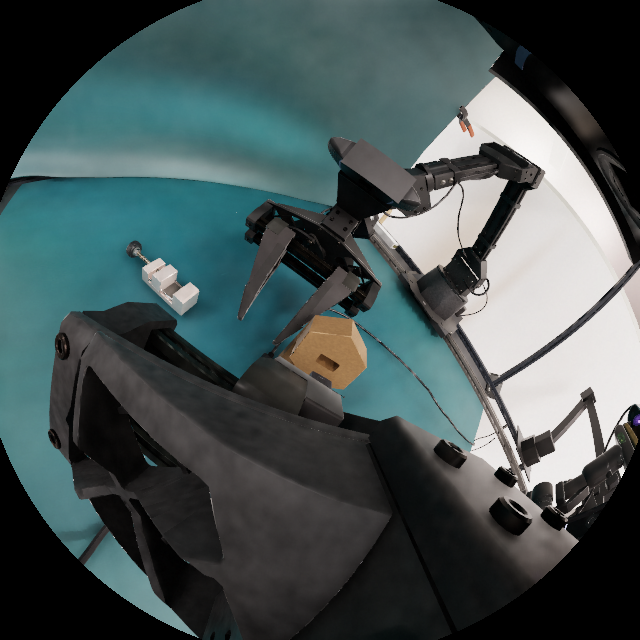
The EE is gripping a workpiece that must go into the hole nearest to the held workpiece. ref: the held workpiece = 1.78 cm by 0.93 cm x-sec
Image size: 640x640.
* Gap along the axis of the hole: 21.5 mm
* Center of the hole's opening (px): (327,363)
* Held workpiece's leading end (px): (319,379)
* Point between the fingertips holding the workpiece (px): (316,406)
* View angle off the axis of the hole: 39°
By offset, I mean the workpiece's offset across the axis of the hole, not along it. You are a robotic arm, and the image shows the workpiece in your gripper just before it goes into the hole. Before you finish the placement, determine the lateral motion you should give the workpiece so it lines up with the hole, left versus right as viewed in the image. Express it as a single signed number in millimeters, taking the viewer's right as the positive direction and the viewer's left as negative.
+3.3 mm
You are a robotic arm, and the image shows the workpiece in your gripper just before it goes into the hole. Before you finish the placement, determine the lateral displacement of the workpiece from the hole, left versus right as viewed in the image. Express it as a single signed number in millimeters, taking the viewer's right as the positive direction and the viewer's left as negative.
-3.3 mm
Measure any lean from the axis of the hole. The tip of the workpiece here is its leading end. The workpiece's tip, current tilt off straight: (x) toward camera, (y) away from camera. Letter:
y
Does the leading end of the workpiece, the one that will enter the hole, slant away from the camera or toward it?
away
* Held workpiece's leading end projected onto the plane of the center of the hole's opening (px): (323,362)
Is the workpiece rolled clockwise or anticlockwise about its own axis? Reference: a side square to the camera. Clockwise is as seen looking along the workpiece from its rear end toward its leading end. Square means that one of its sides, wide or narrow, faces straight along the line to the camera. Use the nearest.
Clockwise
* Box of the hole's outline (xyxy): [314, 353, 340, 372]
